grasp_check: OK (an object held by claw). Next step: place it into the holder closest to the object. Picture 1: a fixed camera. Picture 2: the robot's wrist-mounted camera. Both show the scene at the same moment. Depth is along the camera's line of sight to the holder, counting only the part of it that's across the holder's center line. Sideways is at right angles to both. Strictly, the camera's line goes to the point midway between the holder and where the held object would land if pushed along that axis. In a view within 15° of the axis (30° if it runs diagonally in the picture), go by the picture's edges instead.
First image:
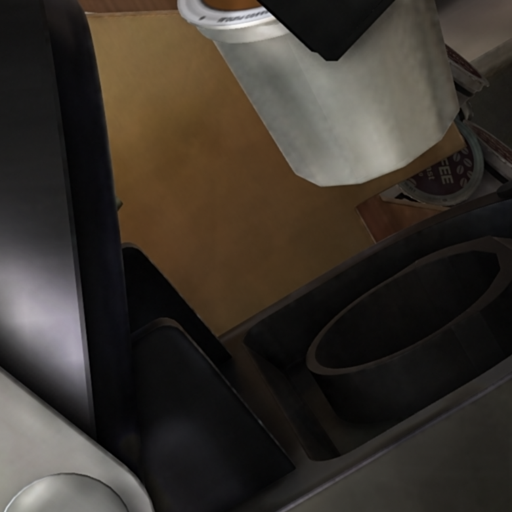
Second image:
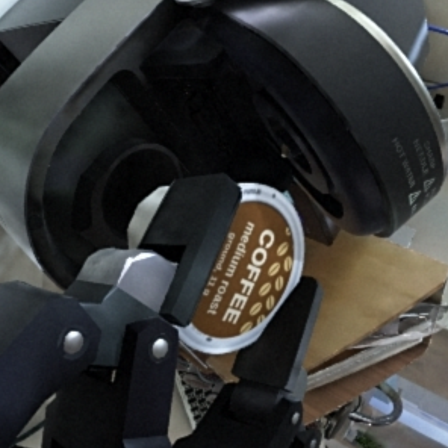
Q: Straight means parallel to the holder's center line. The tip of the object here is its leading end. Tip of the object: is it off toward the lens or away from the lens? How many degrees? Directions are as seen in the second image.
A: Away from the lens, 15°

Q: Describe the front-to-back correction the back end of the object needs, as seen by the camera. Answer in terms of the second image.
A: Leaning away from the camera

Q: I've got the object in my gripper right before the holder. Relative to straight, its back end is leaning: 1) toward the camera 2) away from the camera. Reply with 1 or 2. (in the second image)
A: 1

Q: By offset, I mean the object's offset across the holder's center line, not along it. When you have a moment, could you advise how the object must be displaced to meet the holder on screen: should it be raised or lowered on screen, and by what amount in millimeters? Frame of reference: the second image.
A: Raised, 8 mm

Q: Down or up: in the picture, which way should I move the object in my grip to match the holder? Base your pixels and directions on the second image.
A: up

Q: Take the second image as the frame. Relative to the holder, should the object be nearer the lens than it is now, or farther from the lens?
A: Farther
